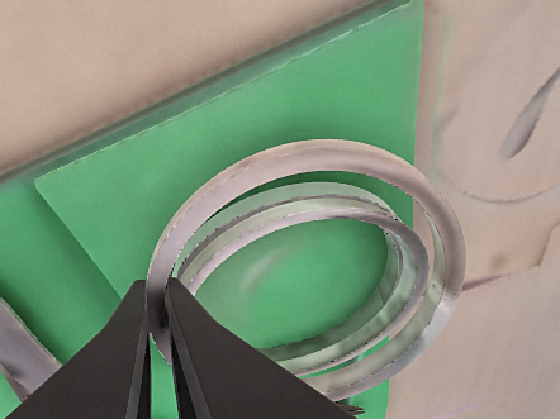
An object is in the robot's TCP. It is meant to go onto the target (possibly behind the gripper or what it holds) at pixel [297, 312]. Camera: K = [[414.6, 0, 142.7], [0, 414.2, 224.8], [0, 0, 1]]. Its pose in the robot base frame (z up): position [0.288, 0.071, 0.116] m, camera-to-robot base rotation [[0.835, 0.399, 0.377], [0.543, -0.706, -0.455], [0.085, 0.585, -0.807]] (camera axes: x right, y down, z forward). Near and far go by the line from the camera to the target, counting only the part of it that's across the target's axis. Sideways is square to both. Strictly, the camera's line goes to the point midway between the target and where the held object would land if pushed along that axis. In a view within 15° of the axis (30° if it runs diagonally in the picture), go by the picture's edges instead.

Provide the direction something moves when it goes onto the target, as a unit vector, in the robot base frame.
[0.00, 0.00, -1.00]
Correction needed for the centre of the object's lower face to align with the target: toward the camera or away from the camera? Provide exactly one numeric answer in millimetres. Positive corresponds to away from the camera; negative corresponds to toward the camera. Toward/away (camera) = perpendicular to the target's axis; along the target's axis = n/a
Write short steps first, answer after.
Leading end at (298, 288), target at (297, 312)
Gap along the axis ≈ 9.5 mm
Pushed straight on, it lands at (286, 266)
Its miss has a component of 46.9 px toward the camera
Scale that way ≈ 2.06 px/mm
Offset = 46.9 / 2.06 = 22.8 mm
So: +22.8
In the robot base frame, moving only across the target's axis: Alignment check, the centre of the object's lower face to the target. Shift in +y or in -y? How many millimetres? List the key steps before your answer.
Move right ≈ -3.6 mm, along [0.45, 0.89, 0.00]
Move away from the camera ≈ 22.7 mm, along [0.89, -0.45, 0.00]
y: -3.6 × 0.89 + 22.7 × -0.45 = -13.4 mm
So: -y, 13.4 mm
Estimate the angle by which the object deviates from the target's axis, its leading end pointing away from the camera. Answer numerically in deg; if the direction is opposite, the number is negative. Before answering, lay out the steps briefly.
If it were straight, the object would be seen about 51° from end-on
It's seen about 42° from end-on
Its tail end leans 51 - 42 = 9° toward the camera, so its leading end points away from the camera
So: +9
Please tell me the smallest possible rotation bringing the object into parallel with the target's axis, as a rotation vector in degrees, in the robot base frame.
[6, 7, 0]
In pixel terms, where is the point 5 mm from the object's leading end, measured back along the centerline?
(305, 299)
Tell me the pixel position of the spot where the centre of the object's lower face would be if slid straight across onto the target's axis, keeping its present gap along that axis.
(309, 335)
